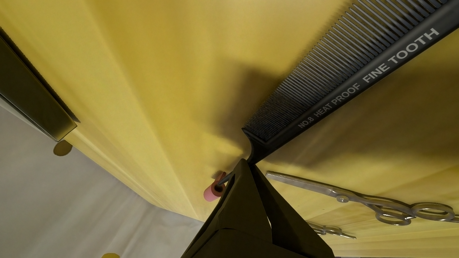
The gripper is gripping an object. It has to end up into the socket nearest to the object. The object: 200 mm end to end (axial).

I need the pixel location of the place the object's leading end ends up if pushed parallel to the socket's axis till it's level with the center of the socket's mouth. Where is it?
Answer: (217, 185)
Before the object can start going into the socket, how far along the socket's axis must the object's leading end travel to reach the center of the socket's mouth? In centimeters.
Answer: Hard to tell from this far: about 0.00 to 1.30 cm. A closer look would help.
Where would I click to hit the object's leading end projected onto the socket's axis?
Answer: (220, 187)
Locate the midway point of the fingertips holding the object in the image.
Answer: (244, 165)
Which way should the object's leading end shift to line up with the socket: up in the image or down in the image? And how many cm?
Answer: 0.27 cm down
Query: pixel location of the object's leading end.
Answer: (218, 184)
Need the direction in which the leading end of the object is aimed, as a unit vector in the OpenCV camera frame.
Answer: [-0.42, 0.50, 0.76]
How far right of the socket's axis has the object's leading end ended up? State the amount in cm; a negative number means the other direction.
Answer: -0.19
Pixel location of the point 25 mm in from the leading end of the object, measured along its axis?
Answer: (227, 178)
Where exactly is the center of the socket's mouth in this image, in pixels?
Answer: (218, 188)
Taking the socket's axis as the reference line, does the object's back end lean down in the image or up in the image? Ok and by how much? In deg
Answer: 1° up
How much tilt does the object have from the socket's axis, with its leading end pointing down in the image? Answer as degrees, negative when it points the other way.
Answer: 1
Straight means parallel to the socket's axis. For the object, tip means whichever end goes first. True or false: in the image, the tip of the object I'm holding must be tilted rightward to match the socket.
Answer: True
